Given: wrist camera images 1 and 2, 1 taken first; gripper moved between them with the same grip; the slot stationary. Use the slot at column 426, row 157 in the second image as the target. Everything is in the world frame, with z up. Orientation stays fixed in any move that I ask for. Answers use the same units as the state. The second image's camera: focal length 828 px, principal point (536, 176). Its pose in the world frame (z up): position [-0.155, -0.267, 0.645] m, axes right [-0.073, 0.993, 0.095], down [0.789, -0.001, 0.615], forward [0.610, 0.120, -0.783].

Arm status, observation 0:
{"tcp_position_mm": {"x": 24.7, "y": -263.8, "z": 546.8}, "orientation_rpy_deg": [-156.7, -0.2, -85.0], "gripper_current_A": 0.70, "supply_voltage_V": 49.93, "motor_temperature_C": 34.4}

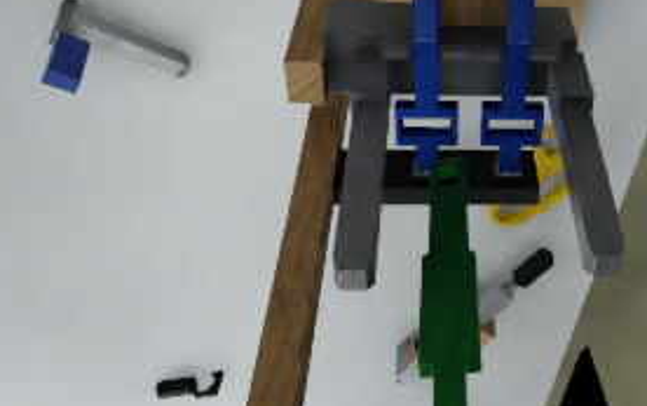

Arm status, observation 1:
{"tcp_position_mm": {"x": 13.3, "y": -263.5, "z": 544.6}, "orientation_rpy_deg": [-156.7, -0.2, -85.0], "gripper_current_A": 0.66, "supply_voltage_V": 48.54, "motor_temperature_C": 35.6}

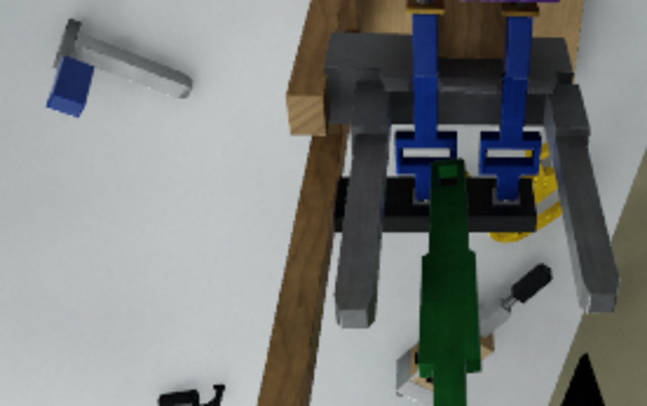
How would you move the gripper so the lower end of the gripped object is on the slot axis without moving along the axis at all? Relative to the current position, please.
{"x": -0.2, "y": -7.9, "z": 0.0}

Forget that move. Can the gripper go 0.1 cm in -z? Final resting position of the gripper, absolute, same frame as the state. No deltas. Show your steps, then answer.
Now at {"x": 13.3, "y": -263.5, "z": 544.6}
Move by {"x": 0.0, "y": 0.0, "z": -1.0}
x: 13.3 + 0.0 = 13.3
y: -263.5 + 0.0 = -263.5
z: 544.6 - 1.0 = 543.6
Answer: {"x": 13.3, "y": -263.5, "z": 543.6}
